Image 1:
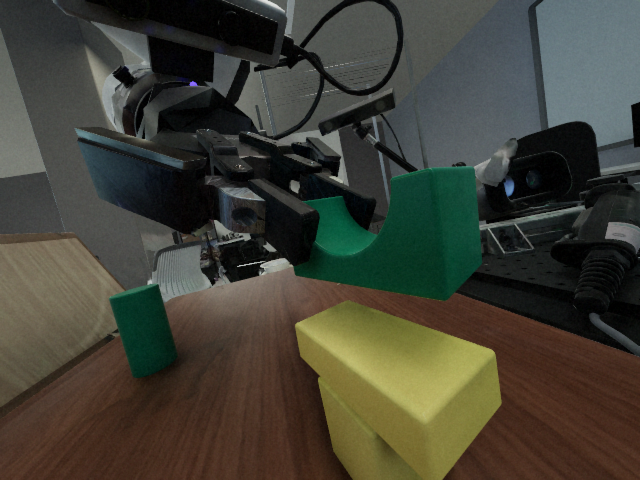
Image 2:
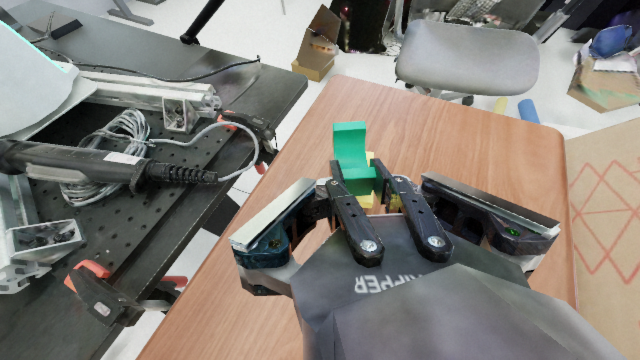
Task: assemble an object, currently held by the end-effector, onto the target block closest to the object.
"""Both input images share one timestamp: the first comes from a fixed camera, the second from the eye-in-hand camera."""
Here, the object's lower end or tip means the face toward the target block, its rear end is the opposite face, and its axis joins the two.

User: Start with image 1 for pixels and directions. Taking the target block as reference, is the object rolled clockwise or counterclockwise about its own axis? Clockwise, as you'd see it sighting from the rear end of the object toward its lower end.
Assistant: Counterclockwise

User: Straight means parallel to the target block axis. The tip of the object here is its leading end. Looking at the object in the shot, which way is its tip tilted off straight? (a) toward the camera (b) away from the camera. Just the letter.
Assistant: b

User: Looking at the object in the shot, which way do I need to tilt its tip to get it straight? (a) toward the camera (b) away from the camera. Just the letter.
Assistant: a

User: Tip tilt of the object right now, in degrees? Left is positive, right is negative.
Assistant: +2°

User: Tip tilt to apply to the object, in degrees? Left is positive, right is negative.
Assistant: -2°

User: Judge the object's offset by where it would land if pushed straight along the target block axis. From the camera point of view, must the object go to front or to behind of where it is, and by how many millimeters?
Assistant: To front, 10.1 mm

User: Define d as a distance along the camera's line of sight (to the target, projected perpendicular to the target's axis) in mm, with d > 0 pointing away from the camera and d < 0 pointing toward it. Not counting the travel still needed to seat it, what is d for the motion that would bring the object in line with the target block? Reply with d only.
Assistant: -10.1

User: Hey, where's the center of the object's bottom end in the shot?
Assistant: (373, 271)

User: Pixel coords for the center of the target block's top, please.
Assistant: (368, 333)

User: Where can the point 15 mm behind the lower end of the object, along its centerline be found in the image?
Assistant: (367, 231)

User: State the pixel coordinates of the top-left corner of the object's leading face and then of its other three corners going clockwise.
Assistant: (294, 276), (341, 257), (484, 265), (447, 303)

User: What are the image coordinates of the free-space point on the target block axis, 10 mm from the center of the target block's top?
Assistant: (362, 304)

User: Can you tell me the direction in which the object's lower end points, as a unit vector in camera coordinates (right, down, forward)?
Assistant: [0.18, 0.97, 0.13]

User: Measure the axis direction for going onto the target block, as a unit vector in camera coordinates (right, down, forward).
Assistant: [0.21, 0.97, 0.09]

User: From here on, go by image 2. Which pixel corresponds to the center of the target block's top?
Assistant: (359, 174)

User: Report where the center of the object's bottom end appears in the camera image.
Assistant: (350, 168)

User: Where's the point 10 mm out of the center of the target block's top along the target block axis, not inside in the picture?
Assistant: (360, 169)

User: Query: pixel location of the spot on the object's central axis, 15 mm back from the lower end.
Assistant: (351, 158)

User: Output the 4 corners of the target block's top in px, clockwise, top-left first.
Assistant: (346, 149), (374, 151), (374, 203), (342, 200)

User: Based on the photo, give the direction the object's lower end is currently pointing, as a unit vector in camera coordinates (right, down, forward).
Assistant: [0.05, 0.52, 0.86]

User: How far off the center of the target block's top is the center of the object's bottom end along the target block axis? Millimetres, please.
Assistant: 17.2 mm

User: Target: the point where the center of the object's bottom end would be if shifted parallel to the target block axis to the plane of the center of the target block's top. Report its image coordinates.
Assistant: (348, 177)

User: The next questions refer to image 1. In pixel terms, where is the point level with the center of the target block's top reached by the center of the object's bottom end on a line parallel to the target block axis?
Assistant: (382, 316)

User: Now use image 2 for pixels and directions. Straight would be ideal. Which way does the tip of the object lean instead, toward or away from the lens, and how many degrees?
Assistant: Toward the lens, 2°

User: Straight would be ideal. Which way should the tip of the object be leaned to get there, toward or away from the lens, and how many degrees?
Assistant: Away from the lens, 2°

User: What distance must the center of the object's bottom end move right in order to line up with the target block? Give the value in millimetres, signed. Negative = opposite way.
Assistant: 10.2

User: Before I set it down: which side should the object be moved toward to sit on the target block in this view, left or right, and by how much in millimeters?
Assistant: Right, 10.2 millimeters
